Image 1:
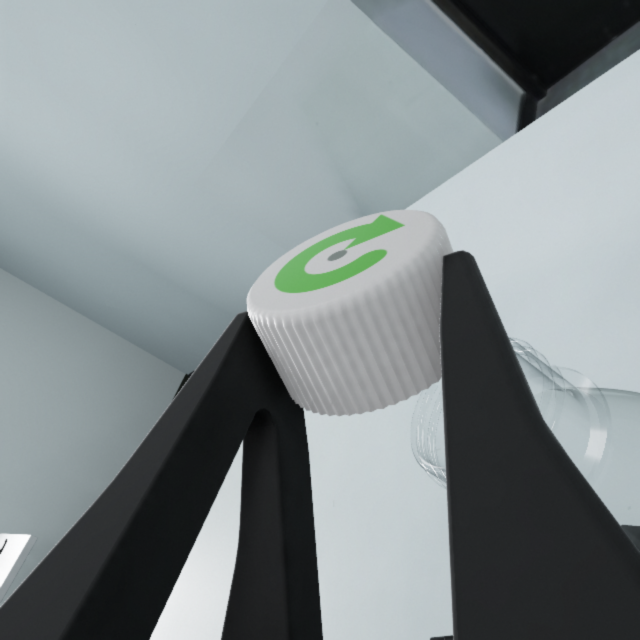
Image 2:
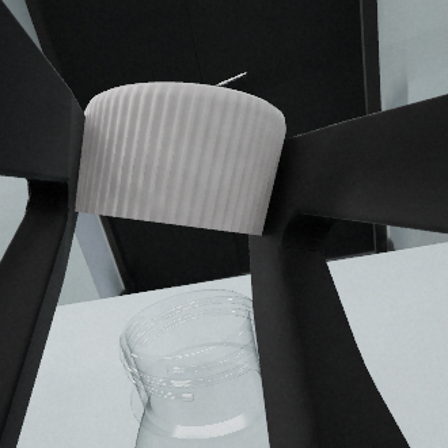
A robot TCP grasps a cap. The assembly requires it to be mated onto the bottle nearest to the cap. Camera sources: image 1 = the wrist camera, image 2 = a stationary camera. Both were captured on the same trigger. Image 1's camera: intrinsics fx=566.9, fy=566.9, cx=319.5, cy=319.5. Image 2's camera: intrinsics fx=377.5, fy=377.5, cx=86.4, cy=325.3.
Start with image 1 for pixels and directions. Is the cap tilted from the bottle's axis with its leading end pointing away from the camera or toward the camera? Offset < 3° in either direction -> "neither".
Away
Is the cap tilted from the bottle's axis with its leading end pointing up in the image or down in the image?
Down
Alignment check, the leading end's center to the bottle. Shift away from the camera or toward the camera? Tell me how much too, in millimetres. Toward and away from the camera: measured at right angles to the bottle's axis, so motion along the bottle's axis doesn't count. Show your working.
Image 1: leading end at (378, 348), bottle at (463, 401)
Image 2: leading end at (163, 222), bottle at (183, 320)
Let g be the gap along the axis, d the offset away from image 1's camera, and s the offset downward in image 1
s ≈ 0.7 mm
In image 1 it looks 15.1 mm out along the axis: 0.82 g + 0.58 d = 15.1
In image 2 it looks 1.3 mm across the axis (right is positive): -0.61 d - 0.79 s = 1.3
Solving: g = 20.6 mm, d = -3.0 mm
So: Away, 3.0 mm
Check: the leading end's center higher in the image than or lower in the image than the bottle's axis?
Lower
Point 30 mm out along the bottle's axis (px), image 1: (329, 310)
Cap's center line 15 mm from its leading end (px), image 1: (342, 267)
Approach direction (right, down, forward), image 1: [0.78, 0.52, 0.33]
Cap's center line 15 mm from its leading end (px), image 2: (180, 127)
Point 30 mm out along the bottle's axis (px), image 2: (139, 169)
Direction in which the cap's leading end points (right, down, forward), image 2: [-0.12, 0.95, 0.28]
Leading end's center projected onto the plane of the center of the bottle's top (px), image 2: (191, 324)
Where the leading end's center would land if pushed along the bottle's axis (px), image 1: (469, 410)
